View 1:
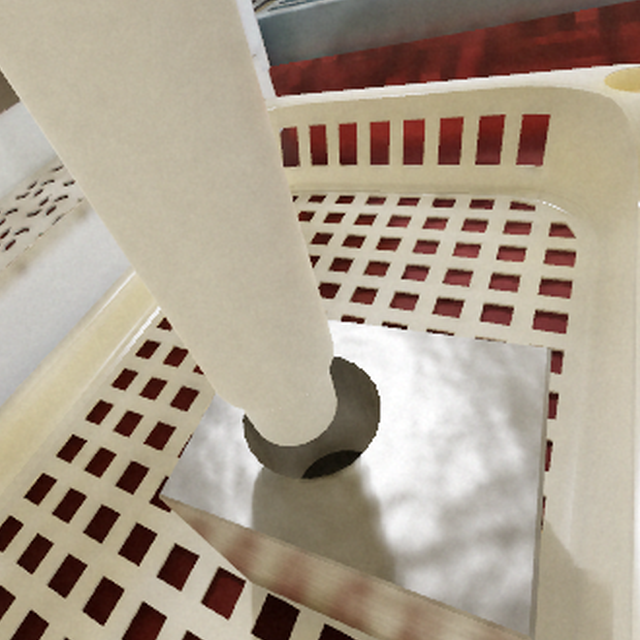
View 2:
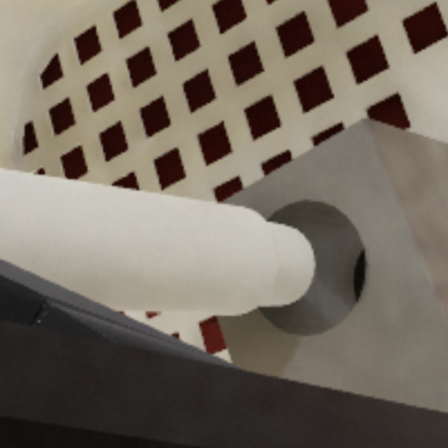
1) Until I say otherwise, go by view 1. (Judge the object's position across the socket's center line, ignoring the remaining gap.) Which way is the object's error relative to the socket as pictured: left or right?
Left
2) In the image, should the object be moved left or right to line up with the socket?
Right
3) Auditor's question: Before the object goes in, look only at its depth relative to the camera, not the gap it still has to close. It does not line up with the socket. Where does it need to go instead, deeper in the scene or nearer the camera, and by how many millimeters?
Deeper in the scene, 0.9 mm
